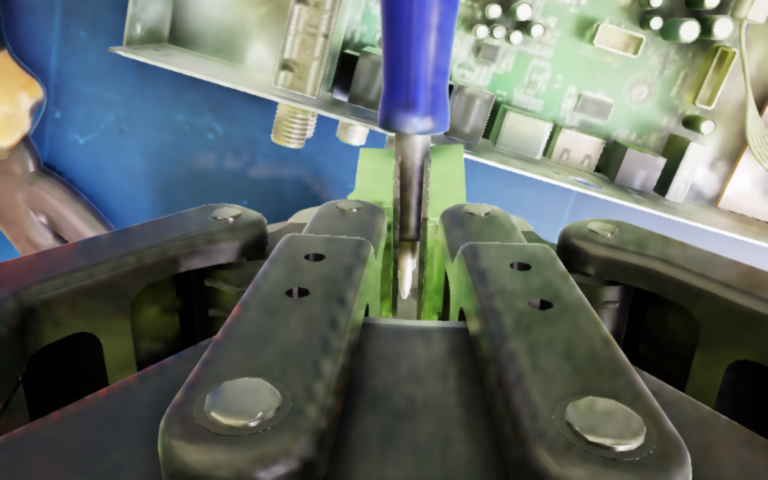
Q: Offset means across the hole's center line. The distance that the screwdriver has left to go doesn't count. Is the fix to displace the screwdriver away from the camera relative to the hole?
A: Yes

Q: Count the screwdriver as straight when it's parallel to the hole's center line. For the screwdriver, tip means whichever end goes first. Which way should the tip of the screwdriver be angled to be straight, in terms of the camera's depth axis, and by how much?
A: Away from the camera, 7°

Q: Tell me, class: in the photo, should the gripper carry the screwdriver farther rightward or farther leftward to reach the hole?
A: It should carry it farther rightward.

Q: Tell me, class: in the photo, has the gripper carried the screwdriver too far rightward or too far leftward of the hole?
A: It has carried it too far leftward.

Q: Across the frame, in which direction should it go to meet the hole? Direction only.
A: right
